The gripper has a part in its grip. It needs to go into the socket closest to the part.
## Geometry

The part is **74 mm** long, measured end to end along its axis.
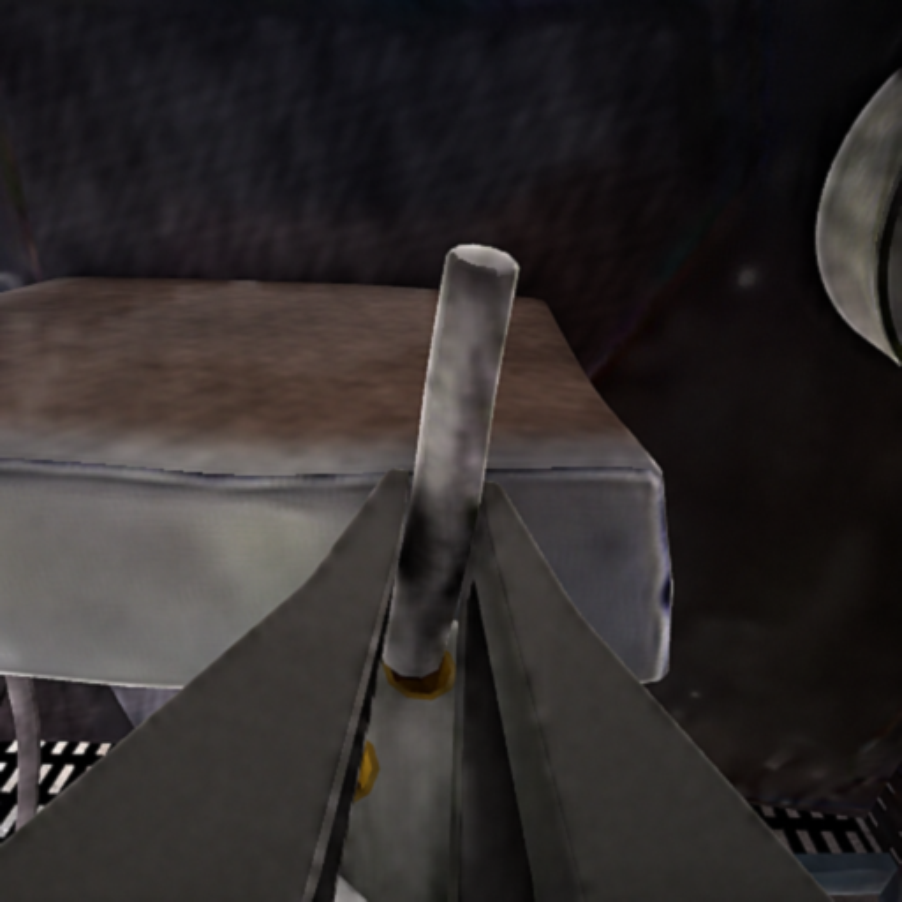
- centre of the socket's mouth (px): [420, 667]
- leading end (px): [411, 652]
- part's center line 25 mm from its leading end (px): [430, 557]
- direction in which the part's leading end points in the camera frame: [-0.16, 0.79, 0.60]
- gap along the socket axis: 0.0154 m
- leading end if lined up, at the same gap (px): [431, 621]
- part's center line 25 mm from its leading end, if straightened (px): [432, 558]
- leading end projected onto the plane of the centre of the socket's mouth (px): [401, 699]
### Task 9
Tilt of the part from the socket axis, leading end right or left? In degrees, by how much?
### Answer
0°
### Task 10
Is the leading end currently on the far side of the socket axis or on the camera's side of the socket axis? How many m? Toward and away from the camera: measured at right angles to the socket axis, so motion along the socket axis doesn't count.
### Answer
0.0078 m to the camera's side
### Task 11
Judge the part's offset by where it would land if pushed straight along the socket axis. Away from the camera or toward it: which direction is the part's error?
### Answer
Toward the camera.
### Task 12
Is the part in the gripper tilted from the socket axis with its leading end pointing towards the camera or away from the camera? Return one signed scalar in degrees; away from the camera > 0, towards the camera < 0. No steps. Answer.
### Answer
0
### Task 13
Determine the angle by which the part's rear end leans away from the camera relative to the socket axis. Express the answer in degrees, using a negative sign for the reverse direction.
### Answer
0
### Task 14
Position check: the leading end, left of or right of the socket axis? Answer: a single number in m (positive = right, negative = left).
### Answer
-0.0023
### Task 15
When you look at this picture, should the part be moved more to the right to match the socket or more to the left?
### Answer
right
